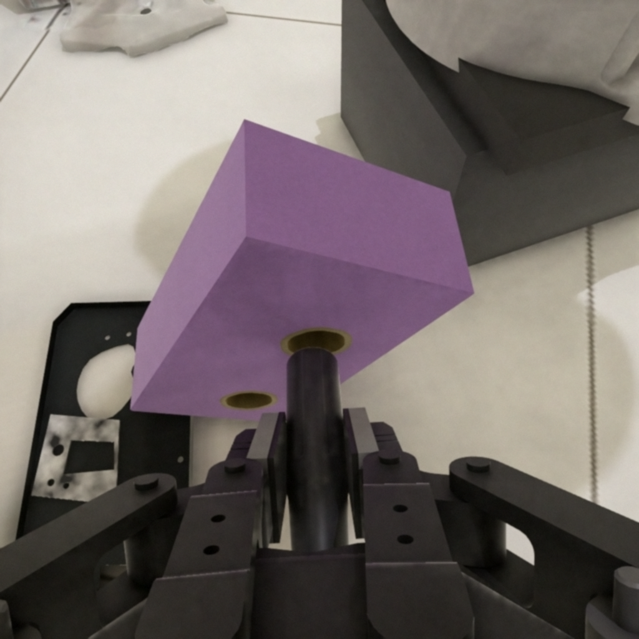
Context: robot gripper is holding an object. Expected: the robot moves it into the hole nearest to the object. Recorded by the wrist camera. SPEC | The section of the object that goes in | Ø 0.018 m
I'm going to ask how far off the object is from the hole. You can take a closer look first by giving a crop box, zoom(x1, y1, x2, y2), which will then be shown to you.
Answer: zoom(150, 280, 440, 570)
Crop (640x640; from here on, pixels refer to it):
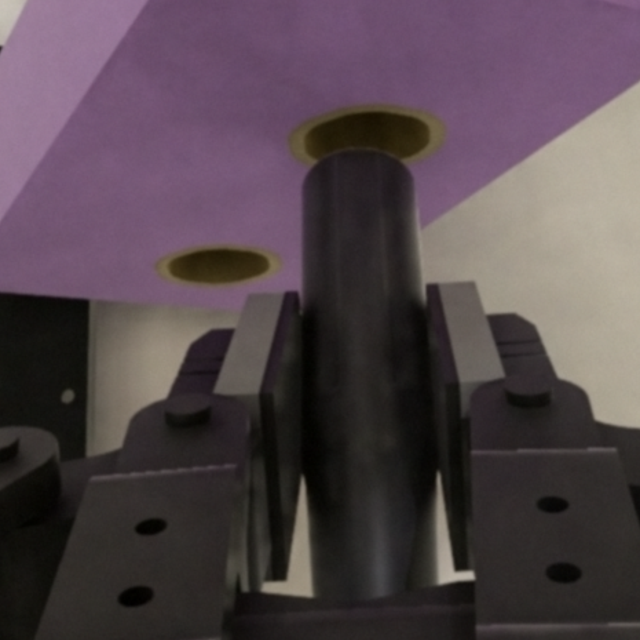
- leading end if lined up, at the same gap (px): (369, 172)
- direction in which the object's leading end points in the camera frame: [-0.04, -0.73, 0.69]
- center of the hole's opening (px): (367, 140)

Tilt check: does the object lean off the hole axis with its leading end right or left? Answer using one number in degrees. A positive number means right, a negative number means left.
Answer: 1
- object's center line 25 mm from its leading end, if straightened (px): (369, 330)
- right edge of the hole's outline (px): (432, 135)

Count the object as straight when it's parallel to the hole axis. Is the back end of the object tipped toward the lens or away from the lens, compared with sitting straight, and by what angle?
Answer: Toward the lens, 16°

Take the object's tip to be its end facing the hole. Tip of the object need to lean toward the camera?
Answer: Yes

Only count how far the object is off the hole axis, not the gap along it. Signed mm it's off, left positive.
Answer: 1.9 mm

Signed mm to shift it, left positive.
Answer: -1.9 mm
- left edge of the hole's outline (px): (302, 145)
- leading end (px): (358, 174)
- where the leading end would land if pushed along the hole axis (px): (355, 141)
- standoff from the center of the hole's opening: 5.6 mm
